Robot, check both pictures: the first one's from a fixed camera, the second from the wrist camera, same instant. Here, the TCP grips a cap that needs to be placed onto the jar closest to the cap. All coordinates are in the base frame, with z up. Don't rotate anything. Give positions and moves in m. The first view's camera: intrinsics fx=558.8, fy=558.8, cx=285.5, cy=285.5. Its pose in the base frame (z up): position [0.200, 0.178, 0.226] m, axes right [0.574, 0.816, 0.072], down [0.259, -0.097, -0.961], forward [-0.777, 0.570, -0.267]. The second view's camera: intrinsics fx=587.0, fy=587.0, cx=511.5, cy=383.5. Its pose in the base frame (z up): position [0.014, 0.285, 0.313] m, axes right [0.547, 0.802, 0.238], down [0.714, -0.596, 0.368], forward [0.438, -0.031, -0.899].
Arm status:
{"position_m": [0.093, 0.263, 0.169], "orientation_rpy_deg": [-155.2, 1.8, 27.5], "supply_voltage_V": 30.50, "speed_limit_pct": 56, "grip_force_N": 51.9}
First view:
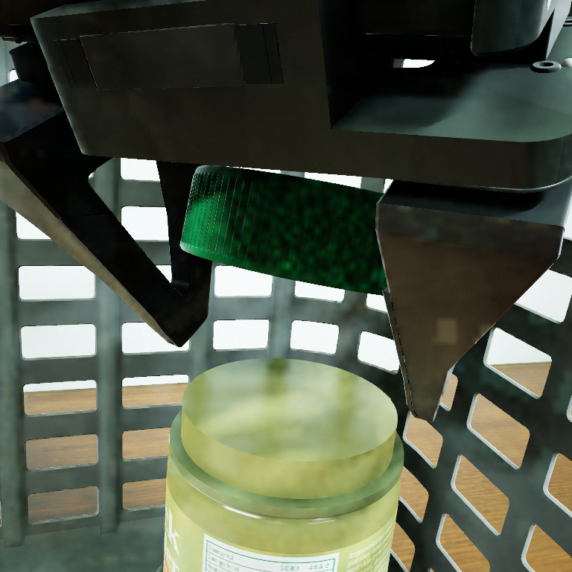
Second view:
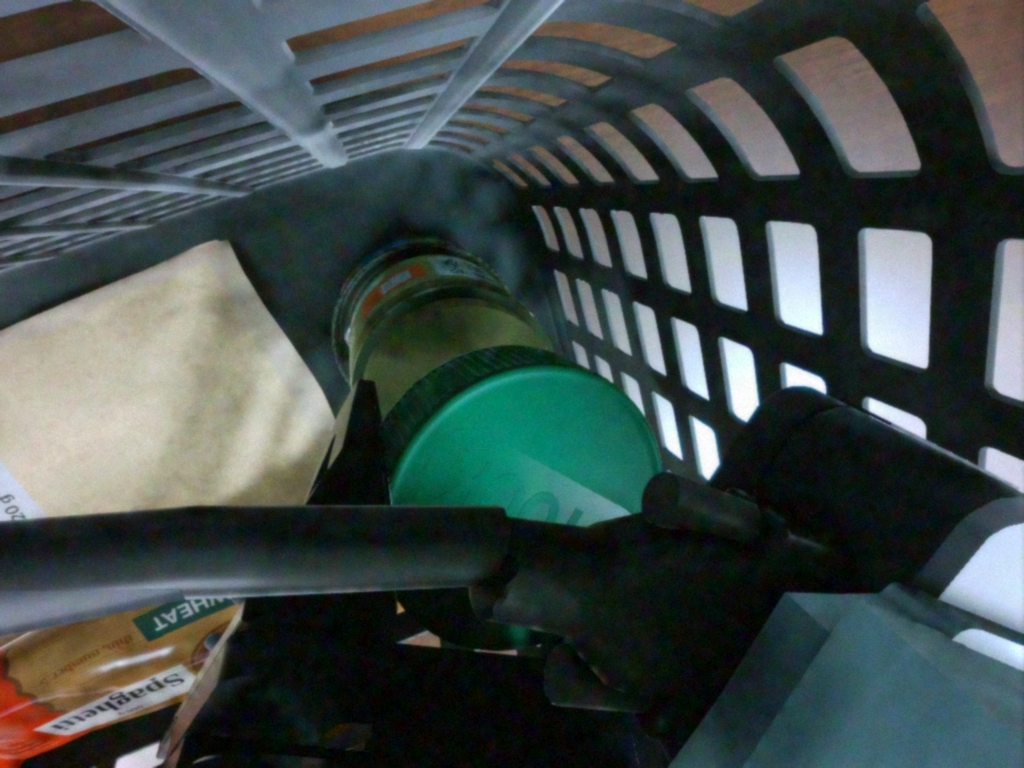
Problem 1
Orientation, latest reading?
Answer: [-155.2, 1.8, 27.5]
